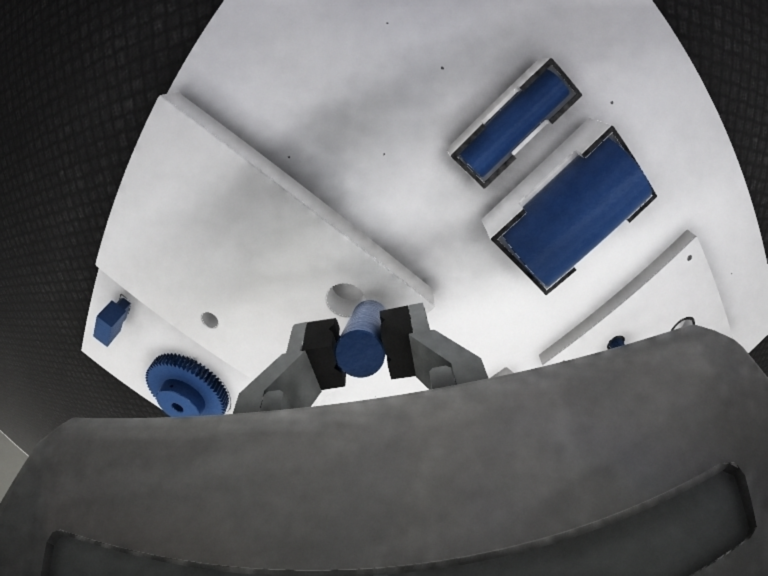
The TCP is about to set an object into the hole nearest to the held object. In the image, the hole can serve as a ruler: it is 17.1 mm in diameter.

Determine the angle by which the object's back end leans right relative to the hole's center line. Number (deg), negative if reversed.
-3
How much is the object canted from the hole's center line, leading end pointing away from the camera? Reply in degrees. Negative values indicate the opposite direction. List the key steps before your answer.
Leading end at [370, 317]
30 mm back along its center line: [364, 337]
If it were straight, that would be at [363, 366]
The difference has a component of 24.3 px towards the camera
At about 2.07 px/mm, that's 24.3 / 2.07 = 11.7 mm
Its back end leans asin(11.7 / 30) = 23° that way, so its leading end points away from the camera
So: 23
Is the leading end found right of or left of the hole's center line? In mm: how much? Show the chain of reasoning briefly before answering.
Leading end at [370, 317], hole at [345, 301]
Gap along the axis ≈ 6.9 mm
Pushed straight in, it lands at [371, 308]
Its miss has a component of 26.8 px right
Scale that way ≈ 2.27 px/mm
Offset = 26.8 / 2.27 = 11.8 mm
So: right, 11.8 mm
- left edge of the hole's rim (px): [325, 297]
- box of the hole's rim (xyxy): [325, 284, 365, 317]
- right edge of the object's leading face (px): [387, 320]
